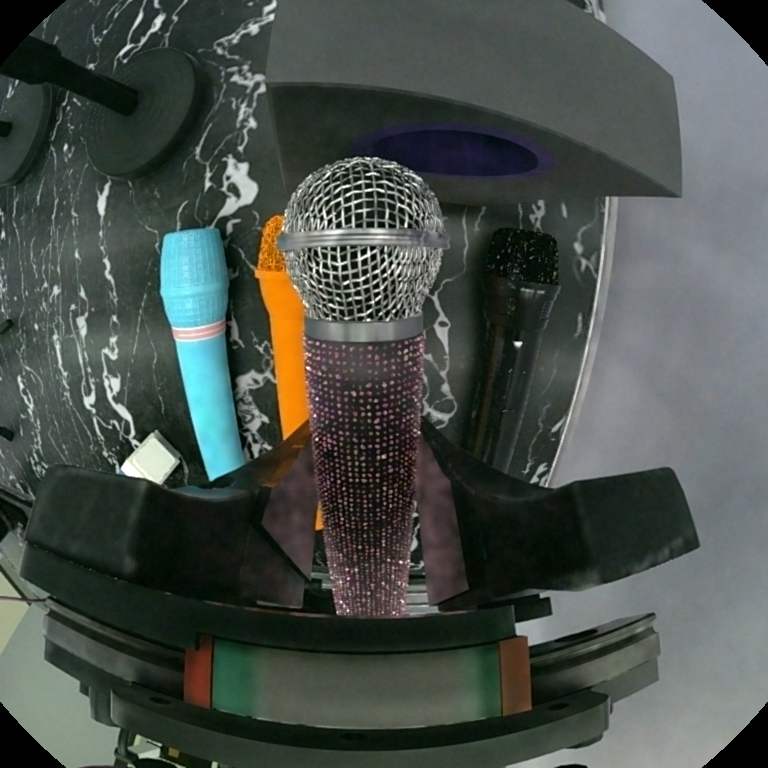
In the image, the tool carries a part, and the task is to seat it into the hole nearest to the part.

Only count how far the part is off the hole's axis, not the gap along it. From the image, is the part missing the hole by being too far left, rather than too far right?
Yes
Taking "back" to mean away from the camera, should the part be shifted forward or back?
back
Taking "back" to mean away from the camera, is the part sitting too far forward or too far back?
too far forward
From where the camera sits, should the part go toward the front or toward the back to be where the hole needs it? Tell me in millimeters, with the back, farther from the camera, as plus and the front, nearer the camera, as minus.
+6.4 mm
